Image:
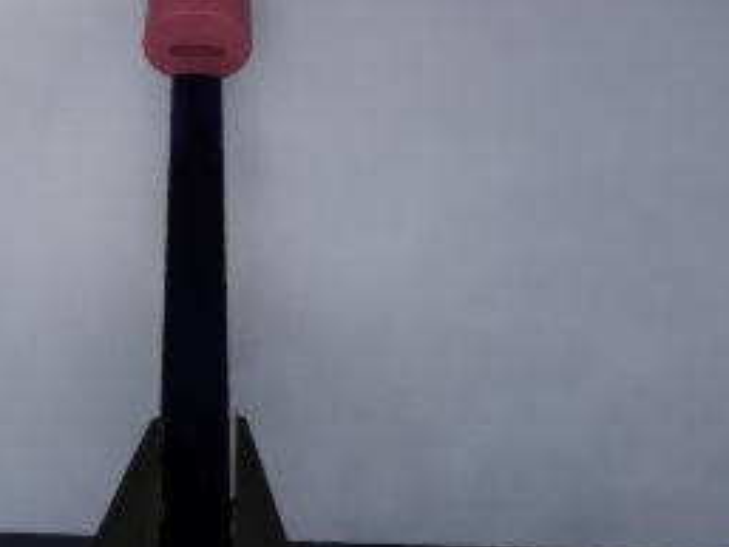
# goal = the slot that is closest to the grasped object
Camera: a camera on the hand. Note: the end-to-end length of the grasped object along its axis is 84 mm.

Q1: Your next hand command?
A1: Move the grasped object 2.8 mm toward the camera. Then push it straight in.
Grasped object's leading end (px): x=197, y=76
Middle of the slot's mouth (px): x=197, y=50
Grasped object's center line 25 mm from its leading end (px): x=197, y=183
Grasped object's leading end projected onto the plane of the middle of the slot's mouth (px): x=197, y=59
